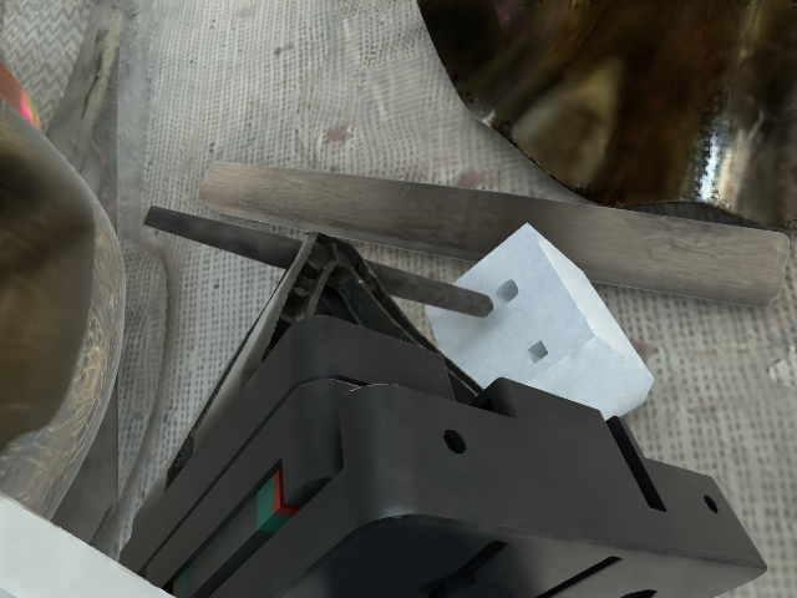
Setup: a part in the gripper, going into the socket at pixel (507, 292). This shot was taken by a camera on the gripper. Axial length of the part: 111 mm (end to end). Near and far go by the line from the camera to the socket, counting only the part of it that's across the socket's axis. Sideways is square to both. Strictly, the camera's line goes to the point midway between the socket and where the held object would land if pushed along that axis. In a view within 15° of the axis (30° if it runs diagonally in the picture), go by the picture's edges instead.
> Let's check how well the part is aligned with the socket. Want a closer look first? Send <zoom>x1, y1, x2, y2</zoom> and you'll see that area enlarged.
<zoom>400, 260, 550, 410</zoom>
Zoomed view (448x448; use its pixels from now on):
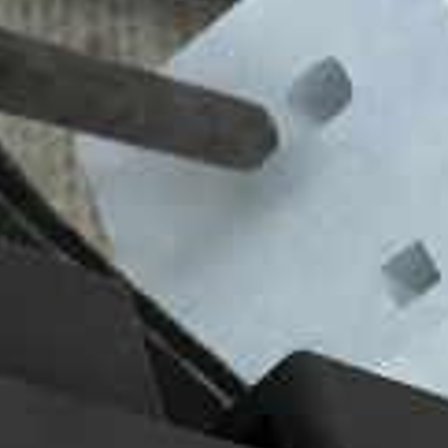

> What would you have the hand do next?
Tilt the part's tail end 12° up in the image, pivoting on its leading end. Shift the part 8 mm up in the image and 5 mm away from the camera. Then slide it straight in.

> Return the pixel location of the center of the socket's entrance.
(319,94)

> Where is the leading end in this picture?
(257,140)

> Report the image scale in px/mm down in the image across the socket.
8.4

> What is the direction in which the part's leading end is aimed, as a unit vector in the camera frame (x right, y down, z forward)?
[0.76, 0.19, 0.62]

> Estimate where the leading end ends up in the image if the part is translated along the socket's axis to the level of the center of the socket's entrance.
(306,172)

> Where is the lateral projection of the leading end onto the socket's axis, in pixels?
(271,60)
